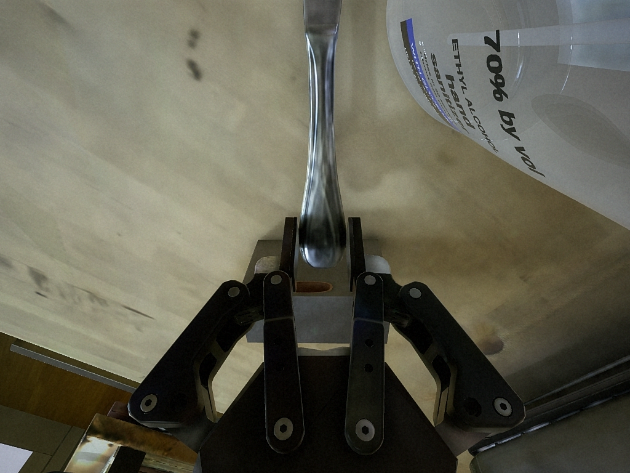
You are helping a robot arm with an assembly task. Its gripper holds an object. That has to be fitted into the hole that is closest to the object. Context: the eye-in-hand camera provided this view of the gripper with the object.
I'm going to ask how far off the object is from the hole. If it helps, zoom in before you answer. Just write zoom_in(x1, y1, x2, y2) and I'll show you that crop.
zoom_in(200, 80, 470, 350)
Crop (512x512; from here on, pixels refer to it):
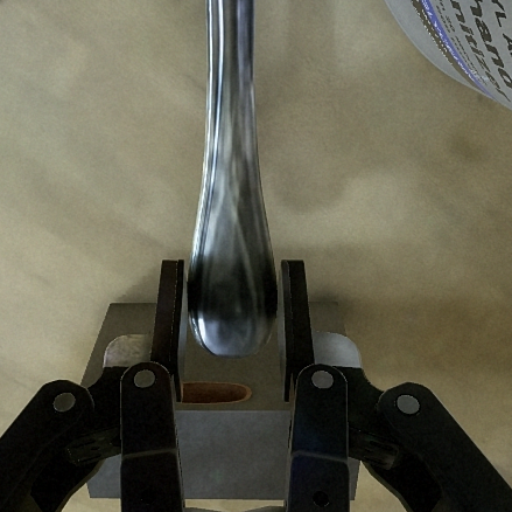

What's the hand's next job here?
Tilt the object's back end 7 degrees closer to the camera, pivoting on its leading end. Shift the object 11.0 mm left and 2.5 mm farther from the camera. Then slide it straight in.

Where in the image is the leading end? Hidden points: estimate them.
x=231, y=357

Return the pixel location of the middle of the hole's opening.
x=200, y=392

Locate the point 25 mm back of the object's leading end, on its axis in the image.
x=232, y=287

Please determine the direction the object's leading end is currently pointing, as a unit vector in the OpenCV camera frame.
[0.01, 0.91, 0.42]

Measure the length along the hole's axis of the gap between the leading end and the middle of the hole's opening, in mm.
16.6

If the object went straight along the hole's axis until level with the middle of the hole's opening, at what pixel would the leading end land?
x=232, y=396
